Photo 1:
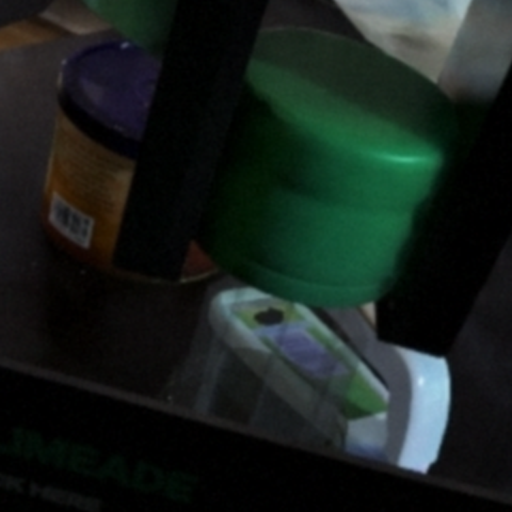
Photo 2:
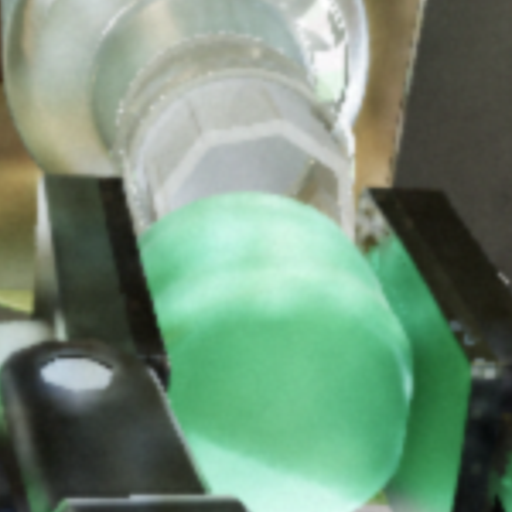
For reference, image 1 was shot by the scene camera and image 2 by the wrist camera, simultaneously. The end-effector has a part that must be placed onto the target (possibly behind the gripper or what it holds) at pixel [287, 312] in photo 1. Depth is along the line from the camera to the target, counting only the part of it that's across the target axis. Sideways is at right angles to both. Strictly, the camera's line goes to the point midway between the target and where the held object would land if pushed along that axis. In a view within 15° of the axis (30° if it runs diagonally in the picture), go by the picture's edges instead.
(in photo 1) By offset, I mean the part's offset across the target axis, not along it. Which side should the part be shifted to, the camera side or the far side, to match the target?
The far side, 6 mm.
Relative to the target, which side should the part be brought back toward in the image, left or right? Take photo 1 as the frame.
Right
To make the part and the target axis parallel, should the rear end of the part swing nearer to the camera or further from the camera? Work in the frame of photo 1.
Further
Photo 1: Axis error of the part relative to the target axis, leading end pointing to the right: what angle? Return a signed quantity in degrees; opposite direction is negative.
-4
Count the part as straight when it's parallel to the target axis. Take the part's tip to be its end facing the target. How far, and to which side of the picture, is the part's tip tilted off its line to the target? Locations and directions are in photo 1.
4° to the left
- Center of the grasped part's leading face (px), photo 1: (291, 235)
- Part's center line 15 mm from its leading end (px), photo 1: (338, 116)
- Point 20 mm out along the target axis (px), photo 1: (336, 162)
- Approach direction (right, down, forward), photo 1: [-0.23, 0.79, 0.57]
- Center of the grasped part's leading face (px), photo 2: (235, 316)
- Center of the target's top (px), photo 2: (256, 218)
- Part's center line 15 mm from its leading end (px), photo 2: (265, 397)
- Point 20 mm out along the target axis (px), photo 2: (288, 290)
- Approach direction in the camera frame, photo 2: [0.03, -0.32, 0.95]
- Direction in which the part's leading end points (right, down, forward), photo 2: [-0.02, -0.42, 0.91]
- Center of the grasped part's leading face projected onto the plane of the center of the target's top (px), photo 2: (218, 269)
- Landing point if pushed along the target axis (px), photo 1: (261, 330)
